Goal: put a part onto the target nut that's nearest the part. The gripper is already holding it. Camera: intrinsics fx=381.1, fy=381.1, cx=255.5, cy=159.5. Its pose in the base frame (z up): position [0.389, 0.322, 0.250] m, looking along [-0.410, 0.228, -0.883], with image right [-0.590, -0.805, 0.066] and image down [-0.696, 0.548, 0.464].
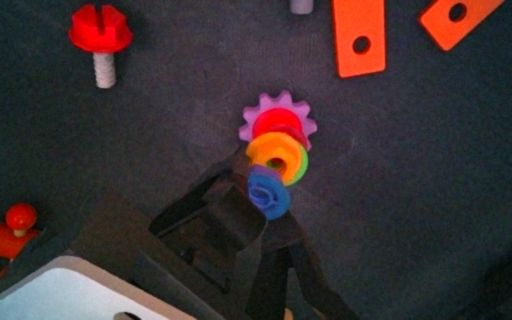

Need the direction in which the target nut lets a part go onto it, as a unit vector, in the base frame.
[0.00, 0.00, -1.00]
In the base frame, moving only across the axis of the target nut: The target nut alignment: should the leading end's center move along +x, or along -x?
-x
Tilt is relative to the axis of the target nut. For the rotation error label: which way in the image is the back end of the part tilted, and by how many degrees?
Left, 16°
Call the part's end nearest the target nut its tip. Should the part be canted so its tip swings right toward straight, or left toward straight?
Left
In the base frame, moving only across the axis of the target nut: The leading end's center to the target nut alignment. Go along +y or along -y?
-y
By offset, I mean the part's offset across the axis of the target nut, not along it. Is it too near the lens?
No
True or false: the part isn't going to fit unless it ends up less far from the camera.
True
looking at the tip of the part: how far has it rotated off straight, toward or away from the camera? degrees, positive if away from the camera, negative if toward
-9°
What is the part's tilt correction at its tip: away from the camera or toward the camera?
The tip needs 9° away from the camera.
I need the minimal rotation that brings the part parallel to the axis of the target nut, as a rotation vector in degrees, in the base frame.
[18, 1, 0]
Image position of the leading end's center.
[261, 182]
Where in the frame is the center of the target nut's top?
[275, 168]
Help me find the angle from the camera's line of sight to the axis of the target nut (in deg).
30
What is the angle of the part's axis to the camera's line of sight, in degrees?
43
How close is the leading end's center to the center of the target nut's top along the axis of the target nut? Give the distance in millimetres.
9.4 mm
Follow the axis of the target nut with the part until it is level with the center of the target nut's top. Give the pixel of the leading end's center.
[260, 174]
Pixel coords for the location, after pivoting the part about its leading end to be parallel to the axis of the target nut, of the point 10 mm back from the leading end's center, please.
[262, 192]
